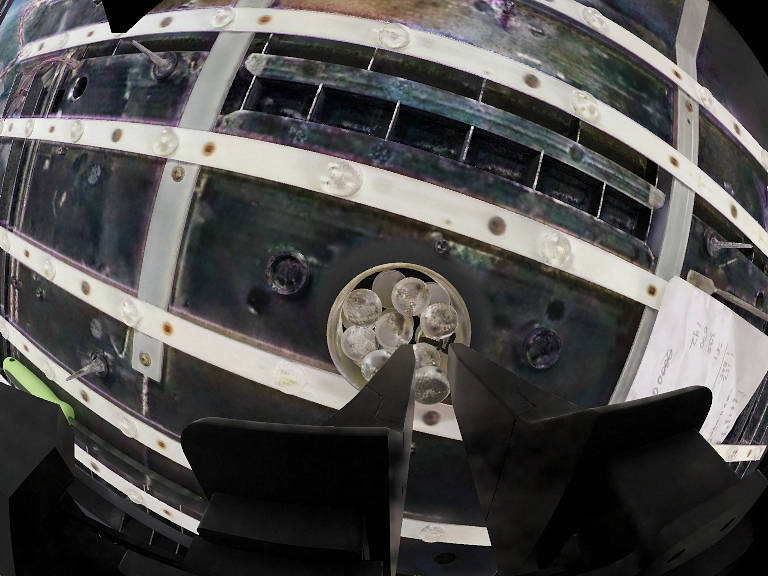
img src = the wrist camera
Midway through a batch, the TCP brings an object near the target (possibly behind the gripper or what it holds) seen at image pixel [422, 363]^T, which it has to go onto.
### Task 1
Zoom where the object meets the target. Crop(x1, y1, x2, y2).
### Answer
crop(370, 320, 470, 420)
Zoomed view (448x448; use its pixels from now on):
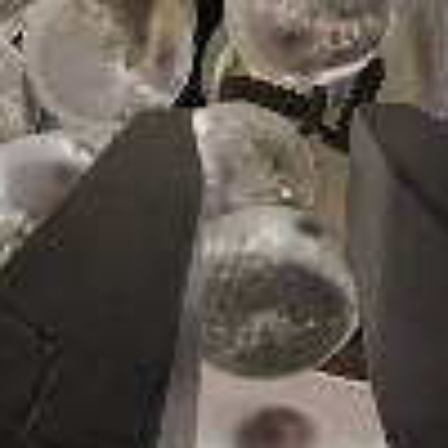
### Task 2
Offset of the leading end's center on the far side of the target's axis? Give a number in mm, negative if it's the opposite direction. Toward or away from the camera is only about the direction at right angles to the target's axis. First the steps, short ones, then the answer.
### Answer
Leading end at (264, 288), target at (234, 194)
Gap along the axis ≈ 21.8 mm
Pushed straight on, it lands at (239, 196)
Its miss has a component of 3.0 px away from the camera
Scale that way ≈ 10.18 px/mm
Offset = 3.0 / 10.18 = 0.3 mm
Answer: 0.3
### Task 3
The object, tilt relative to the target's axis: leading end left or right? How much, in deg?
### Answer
right, 4°
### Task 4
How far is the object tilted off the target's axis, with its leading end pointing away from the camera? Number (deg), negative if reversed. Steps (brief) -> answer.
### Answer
Leading end at (264, 288)
10 mm back along its center line: (275, 365)
If it were straight, that would be at (279, 342)
The difference has a component of 21.9 px away from the camera
At about 12.22 px/mm, that's 21.9 / 12.22 = 1.8 mm
Its tail end leans asin(1.8 / 10) = 10° that way, so its leading end points toward the camera
Answer: -10
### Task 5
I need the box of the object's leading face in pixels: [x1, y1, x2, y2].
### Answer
[163, 203, 363, 368]
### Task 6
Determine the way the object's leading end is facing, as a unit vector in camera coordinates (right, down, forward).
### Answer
[0.03, -0.30, 0.95]
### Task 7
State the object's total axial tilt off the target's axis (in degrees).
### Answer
11°
